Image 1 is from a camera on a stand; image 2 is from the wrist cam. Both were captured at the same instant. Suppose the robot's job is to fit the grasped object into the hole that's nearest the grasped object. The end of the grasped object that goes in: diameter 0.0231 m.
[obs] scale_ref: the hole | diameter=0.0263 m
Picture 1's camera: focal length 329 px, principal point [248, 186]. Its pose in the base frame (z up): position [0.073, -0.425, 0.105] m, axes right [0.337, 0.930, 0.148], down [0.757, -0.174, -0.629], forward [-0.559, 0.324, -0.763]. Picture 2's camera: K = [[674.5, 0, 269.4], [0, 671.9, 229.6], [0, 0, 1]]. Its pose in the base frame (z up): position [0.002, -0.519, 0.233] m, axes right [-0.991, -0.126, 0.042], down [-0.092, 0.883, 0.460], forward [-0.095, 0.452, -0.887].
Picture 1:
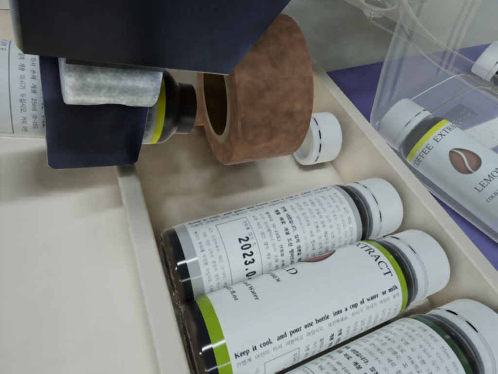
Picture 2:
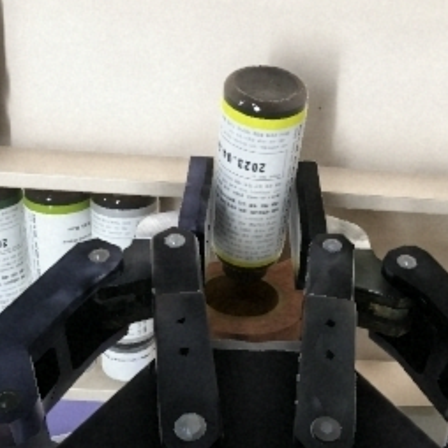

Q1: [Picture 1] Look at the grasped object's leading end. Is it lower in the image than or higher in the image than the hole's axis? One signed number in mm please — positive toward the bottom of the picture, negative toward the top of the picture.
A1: 4
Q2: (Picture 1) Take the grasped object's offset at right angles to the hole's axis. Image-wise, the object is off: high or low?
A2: Low
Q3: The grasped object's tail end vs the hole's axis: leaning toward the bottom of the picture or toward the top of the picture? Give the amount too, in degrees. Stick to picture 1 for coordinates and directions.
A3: Up, 11 degrees
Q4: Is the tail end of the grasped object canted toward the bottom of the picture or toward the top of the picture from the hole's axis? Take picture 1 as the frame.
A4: Up
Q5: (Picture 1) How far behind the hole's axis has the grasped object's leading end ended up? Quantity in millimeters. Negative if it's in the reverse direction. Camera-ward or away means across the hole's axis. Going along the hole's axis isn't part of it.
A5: 4
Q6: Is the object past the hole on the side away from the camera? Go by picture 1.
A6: Yes
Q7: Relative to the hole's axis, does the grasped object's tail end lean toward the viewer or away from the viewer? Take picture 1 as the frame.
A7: Toward
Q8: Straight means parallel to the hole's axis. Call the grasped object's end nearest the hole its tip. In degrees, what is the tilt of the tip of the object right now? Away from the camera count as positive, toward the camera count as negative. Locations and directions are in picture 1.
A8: +10°
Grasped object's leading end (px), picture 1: [187, 109]
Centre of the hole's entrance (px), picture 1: [214, 94]
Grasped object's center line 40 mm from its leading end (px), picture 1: [41, 93]
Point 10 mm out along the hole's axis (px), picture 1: [183, 97]
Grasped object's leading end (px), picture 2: [244, 265]
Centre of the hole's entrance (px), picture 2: [240, 294]
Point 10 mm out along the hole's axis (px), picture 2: [243, 269]
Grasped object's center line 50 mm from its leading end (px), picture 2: [259, 143]
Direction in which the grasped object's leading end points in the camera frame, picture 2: [-0.11, 0.74, 0.67]
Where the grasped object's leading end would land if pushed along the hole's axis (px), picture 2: [242, 286]
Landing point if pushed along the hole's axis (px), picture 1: [212, 106]
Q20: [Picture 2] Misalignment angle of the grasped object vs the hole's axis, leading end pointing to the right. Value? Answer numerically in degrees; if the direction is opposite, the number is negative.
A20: 0
